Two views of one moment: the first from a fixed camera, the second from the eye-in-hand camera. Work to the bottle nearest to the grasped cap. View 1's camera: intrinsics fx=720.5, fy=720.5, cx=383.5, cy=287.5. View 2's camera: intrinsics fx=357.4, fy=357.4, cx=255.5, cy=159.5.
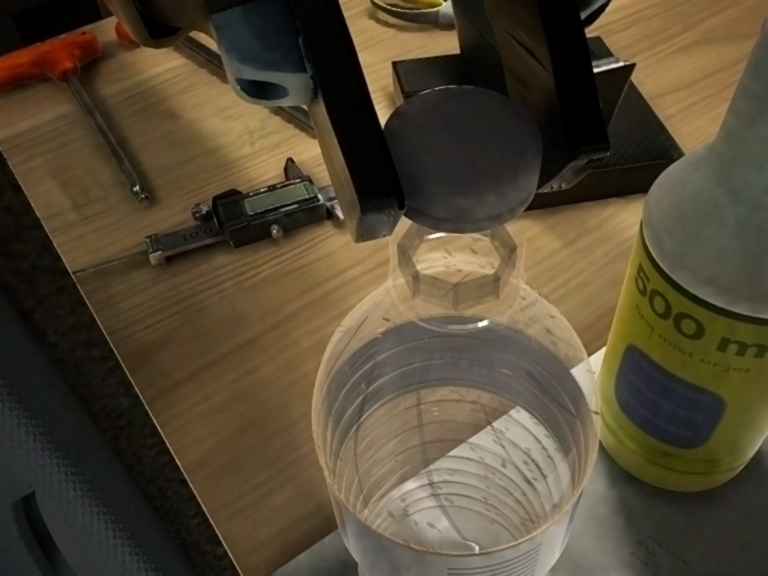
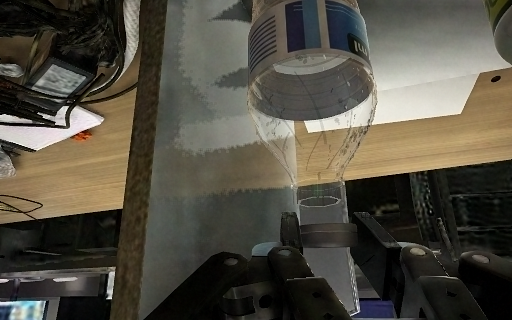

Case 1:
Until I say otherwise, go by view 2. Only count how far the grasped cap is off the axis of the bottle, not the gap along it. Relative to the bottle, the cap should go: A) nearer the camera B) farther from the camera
B
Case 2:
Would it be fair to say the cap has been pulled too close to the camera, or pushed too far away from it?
pulled
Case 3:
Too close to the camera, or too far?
Too close.
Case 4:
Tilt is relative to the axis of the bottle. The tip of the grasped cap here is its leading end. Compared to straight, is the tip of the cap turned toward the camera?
Yes
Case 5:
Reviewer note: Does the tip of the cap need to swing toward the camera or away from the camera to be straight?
The tip needs to swing 6° away from the camera.
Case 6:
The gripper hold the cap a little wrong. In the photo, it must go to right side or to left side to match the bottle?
Left side
